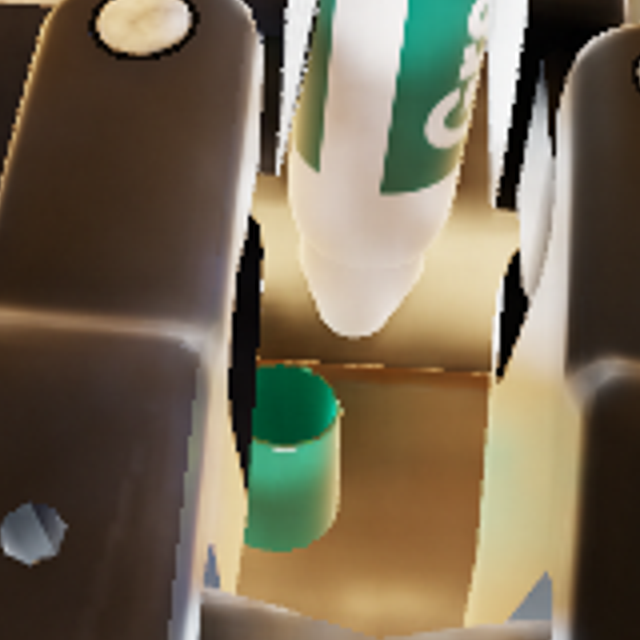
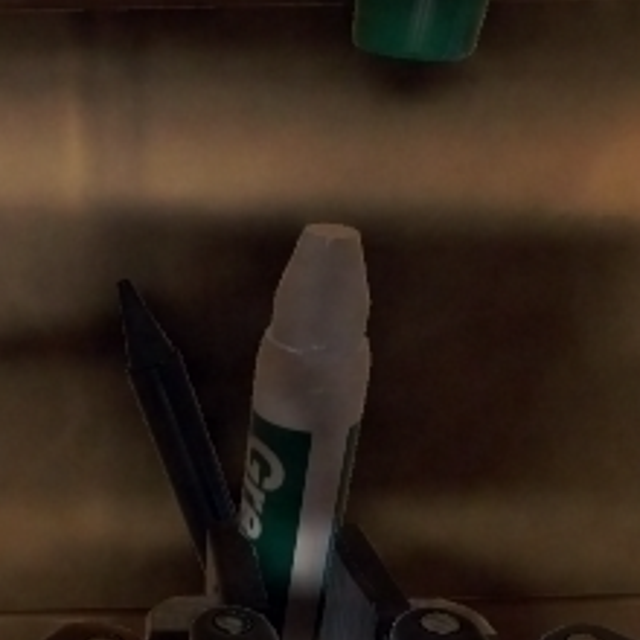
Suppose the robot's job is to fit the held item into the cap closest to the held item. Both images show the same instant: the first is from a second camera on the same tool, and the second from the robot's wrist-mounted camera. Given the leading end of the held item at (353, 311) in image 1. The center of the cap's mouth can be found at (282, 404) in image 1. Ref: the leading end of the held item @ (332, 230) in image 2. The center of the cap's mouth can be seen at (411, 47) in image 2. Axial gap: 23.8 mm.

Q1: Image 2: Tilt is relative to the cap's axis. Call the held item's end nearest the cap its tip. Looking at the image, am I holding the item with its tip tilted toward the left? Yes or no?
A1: Yes

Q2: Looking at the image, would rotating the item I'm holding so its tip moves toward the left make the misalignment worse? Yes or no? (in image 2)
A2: Yes
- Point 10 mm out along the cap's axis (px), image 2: (396, 124)

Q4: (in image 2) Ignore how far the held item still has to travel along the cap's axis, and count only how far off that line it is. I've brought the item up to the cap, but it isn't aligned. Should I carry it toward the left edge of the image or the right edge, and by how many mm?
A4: The right edge, 6.3 mm
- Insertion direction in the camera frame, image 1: [-0.08, 0.69, 0.72]
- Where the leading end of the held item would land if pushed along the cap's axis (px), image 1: (336, 436)

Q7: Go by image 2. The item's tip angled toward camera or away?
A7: away

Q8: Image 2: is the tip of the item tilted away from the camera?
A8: yes
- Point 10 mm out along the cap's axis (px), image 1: (286, 354)
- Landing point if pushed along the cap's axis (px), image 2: (362, 52)
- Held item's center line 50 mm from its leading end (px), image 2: (291, 517)

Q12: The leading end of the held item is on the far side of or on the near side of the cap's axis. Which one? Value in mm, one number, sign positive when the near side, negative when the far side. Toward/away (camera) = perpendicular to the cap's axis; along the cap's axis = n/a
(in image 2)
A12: +6.7

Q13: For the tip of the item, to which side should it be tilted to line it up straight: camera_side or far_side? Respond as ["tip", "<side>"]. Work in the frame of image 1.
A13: ["tip", "camera_side"]

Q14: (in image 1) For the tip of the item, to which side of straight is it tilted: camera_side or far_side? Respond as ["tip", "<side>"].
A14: ["tip", "far_side"]

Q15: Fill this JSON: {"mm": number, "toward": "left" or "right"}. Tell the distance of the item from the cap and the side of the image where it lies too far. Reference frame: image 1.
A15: {"mm": 7.9, "toward": "right"}

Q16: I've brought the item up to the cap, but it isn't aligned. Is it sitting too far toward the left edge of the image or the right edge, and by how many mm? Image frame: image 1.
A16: The right edge, 7.9 mm
